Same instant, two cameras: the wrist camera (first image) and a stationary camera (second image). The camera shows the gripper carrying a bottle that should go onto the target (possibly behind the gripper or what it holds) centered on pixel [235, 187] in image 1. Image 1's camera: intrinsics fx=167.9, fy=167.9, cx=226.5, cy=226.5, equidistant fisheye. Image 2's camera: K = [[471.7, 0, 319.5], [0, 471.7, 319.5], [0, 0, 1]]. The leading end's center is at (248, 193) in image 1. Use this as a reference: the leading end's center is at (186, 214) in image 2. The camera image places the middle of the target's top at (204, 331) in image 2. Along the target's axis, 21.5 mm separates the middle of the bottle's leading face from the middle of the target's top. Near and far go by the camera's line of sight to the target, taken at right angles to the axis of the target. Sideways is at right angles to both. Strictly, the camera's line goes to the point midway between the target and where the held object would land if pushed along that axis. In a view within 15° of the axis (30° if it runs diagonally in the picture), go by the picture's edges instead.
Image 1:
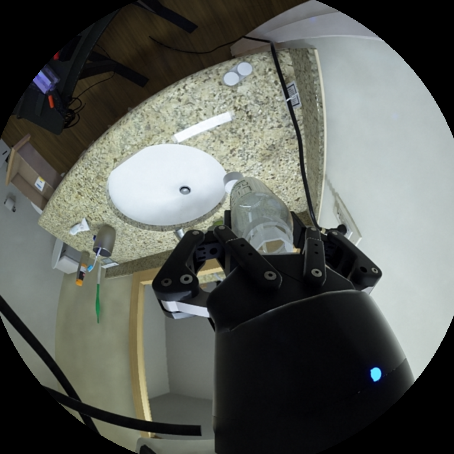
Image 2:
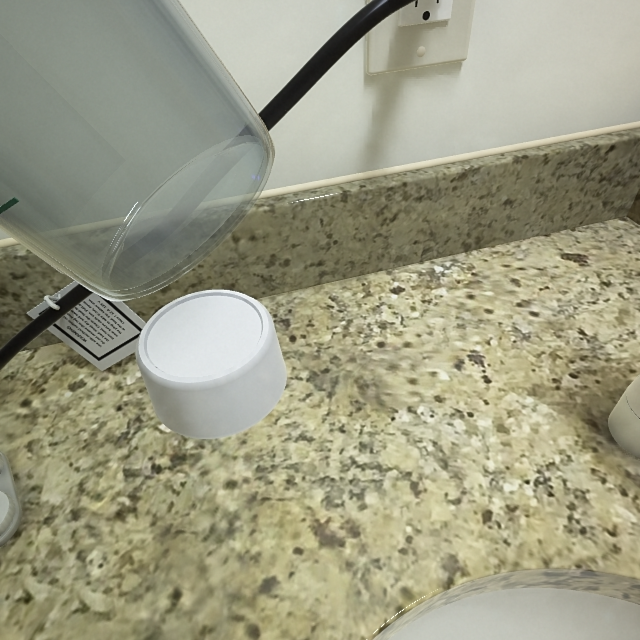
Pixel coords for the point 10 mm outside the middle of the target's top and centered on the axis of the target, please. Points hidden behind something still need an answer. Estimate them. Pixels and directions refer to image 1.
(235, 191)
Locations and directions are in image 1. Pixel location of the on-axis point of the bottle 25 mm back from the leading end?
(250, 198)
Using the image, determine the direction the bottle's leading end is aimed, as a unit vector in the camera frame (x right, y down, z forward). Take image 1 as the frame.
[0.01, -0.45, 0.89]
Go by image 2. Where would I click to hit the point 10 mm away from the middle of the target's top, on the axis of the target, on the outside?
(194, 300)
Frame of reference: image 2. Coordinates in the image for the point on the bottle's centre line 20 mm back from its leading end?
(121, 148)
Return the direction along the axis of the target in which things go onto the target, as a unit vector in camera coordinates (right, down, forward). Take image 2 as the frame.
[0.05, 0.72, 0.70]
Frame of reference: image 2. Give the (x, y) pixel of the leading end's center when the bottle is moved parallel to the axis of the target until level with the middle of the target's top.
(205, 283)
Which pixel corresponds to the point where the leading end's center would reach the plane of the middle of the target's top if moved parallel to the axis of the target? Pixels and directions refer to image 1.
(246, 184)
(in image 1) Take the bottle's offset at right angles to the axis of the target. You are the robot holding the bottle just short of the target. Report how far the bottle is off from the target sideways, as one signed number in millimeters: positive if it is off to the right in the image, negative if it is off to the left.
+18.6 mm
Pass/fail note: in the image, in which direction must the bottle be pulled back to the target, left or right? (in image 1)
Left
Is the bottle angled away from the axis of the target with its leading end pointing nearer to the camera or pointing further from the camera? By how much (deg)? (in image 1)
further, 28.7 degrees
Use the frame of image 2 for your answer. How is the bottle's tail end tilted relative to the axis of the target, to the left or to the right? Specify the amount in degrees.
left, 27.7 degrees
